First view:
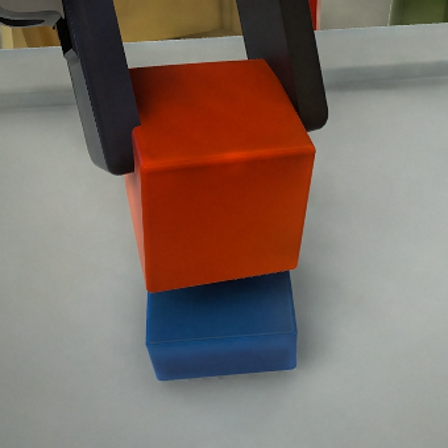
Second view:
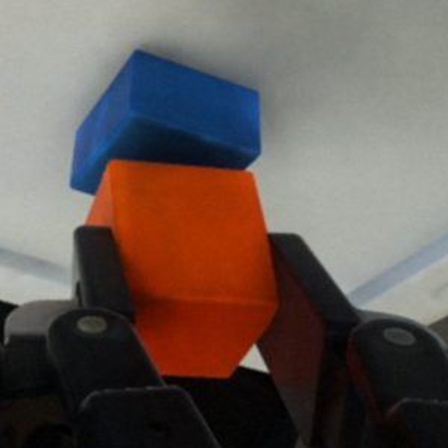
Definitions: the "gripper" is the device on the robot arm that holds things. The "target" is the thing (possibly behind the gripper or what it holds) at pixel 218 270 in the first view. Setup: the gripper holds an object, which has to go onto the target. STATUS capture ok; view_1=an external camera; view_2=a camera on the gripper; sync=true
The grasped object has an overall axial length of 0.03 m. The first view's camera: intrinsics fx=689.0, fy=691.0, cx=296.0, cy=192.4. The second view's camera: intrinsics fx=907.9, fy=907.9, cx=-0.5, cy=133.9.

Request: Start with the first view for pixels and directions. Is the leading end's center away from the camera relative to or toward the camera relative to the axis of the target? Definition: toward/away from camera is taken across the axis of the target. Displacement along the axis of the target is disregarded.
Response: away
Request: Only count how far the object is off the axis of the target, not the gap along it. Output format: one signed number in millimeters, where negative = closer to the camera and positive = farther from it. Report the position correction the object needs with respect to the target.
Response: -3.1
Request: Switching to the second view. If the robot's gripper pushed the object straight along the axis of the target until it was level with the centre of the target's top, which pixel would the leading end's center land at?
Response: [162, 165]
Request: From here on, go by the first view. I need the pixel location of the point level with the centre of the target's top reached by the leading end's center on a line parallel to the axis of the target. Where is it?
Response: [212, 258]
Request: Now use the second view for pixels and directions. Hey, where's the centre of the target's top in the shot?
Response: [160, 174]
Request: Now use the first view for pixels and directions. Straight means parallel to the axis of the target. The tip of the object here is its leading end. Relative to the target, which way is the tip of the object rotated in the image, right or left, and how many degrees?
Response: Left, 7 degrees
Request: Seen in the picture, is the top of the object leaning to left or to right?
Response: right
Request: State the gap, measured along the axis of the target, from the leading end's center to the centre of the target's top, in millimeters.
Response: 10.3 mm
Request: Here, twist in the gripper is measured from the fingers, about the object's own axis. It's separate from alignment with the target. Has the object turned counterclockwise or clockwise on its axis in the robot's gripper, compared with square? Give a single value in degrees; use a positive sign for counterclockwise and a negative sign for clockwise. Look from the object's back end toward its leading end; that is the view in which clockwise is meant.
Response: -8
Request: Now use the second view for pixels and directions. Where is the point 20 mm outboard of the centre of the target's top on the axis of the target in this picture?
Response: [157, 257]
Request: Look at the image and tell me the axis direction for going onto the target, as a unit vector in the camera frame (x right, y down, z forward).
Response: [0.14, -0.81, 0.58]
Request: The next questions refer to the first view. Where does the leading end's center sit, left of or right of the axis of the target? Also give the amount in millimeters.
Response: left, 1.0 mm
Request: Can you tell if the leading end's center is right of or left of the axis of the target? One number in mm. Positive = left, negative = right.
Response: +1.0
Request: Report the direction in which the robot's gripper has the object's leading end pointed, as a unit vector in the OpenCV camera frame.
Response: [-0.11, 0.75, 0.65]
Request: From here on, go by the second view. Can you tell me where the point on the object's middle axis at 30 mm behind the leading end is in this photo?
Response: [181, 341]
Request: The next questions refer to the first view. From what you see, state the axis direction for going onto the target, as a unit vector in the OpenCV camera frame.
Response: [-0.01, 0.66, 0.76]
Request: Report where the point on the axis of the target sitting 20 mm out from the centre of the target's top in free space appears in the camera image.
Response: [211, 209]
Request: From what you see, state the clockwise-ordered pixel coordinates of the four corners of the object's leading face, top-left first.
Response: [125, 190], [258, 174], [298, 271], [146, 296]
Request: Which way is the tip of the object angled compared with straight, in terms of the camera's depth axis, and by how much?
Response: Toward the camera, 7°
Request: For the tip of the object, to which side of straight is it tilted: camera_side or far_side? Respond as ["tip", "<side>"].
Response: ["tip", "camera_side"]
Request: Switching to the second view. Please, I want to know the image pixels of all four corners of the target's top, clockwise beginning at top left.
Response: [130, 112], [265, 156], [186, 227], [66, 190]
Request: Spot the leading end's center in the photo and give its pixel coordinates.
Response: [160, 207]
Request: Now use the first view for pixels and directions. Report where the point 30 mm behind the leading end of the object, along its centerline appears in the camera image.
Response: [212, 104]
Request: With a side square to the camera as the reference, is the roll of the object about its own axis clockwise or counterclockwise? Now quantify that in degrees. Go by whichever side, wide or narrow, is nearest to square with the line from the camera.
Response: counterclockwise, 14°
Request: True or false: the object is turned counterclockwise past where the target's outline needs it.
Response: True
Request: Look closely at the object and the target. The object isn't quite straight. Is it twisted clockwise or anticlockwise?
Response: anticlockwise
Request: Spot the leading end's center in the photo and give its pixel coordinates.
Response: [208, 228]
